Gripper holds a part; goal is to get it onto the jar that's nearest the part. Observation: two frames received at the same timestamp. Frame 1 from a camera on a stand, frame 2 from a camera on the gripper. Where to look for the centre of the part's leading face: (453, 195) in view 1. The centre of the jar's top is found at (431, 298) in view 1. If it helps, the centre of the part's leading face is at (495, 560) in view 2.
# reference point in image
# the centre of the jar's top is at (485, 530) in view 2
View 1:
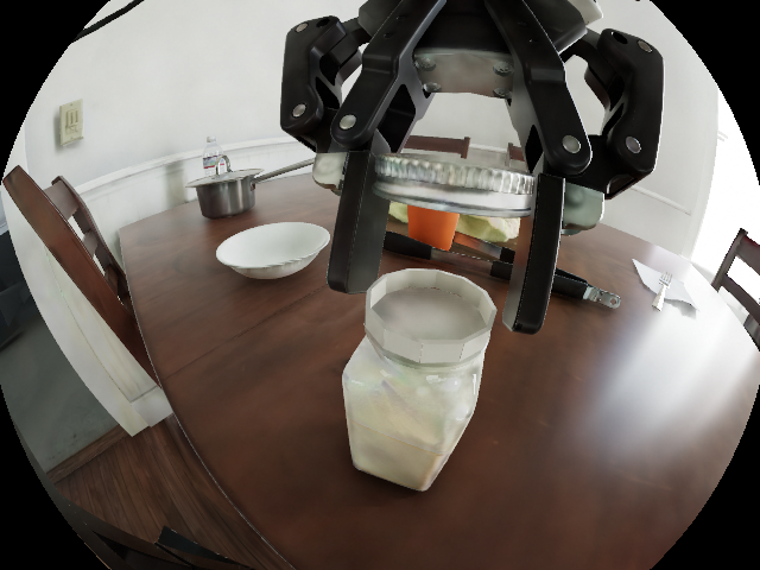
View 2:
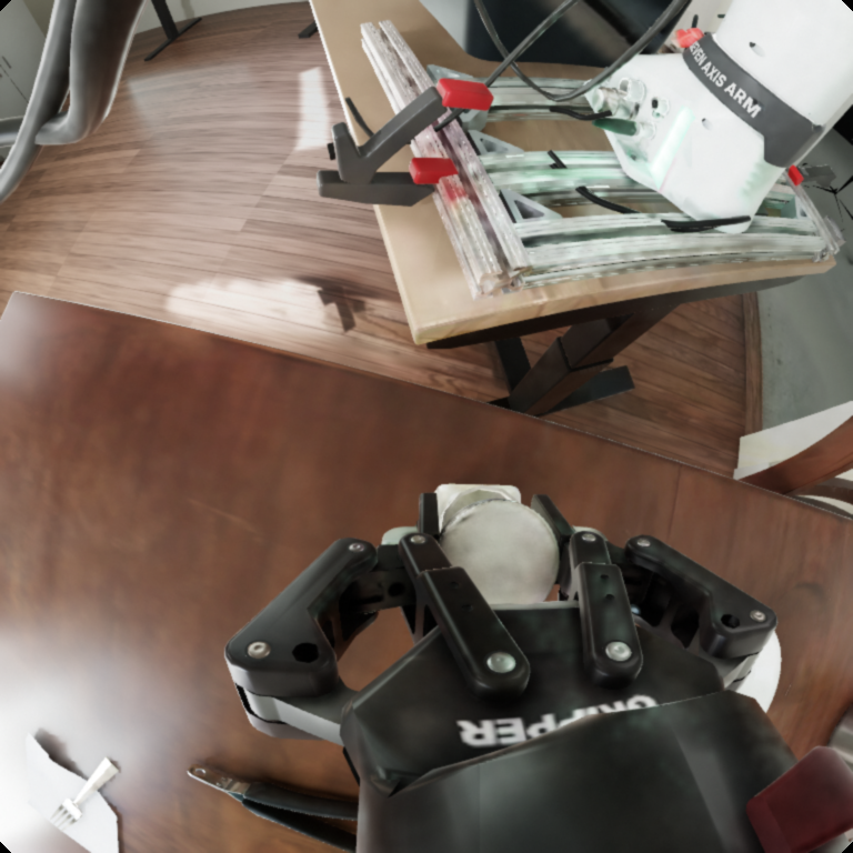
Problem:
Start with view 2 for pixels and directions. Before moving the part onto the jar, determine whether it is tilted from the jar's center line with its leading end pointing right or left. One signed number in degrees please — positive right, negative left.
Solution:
1
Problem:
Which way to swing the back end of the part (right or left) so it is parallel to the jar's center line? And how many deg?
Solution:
Right, 1°
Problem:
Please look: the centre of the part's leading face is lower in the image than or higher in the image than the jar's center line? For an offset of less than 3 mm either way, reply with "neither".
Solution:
Lower
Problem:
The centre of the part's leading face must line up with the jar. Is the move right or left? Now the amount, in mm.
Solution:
Right, 1 mm
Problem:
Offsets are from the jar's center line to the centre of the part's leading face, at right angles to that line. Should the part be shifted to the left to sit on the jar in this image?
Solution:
No
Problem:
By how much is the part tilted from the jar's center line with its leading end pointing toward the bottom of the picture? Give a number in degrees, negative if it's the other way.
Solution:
-1
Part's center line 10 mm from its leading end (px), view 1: (457, 160)
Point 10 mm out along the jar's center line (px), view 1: (436, 267)
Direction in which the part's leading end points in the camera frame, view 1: [-0.04, 0.86, 0.50]
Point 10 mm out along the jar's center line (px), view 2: (489, 531)
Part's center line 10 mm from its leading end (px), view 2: (500, 563)
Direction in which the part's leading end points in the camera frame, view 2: [-0.01, 0.20, 0.98]
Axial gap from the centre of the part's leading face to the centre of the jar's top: 28 mm
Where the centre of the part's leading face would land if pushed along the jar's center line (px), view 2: (482, 552)
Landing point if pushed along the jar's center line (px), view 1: (441, 284)
